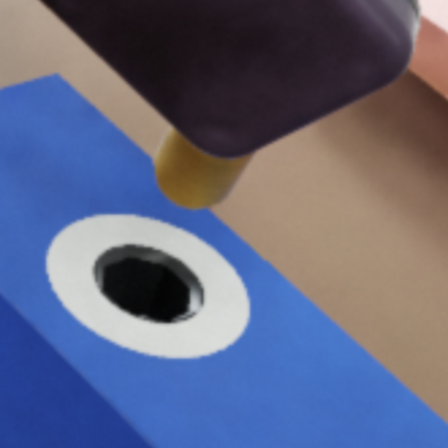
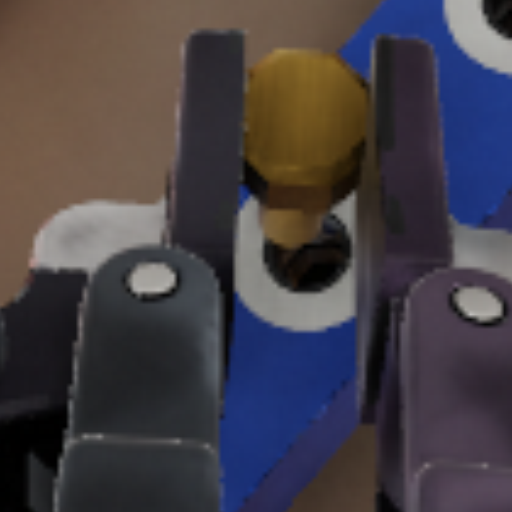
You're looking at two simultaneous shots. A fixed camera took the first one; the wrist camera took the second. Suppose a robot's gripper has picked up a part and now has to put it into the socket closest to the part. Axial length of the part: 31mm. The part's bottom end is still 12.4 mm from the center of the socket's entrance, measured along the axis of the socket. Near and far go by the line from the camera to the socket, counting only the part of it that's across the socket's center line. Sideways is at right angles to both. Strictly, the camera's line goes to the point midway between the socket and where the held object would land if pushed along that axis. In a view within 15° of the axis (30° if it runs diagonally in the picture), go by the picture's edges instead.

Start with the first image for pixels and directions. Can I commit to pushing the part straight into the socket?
Not yet. Swing the part's upper end 7 degrees left and 11 degrees away from the camera, pivoting on its lower end. Then slide it straight in.
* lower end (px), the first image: (185, 184)
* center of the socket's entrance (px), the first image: (149, 283)
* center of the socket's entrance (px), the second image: (306, 249)
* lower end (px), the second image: (289, 222)
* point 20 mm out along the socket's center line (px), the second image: (283, 202)
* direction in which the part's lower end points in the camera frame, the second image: [0.02, 0.47, 0.88]
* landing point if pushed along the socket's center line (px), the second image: (304, 250)
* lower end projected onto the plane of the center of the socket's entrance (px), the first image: (148, 280)
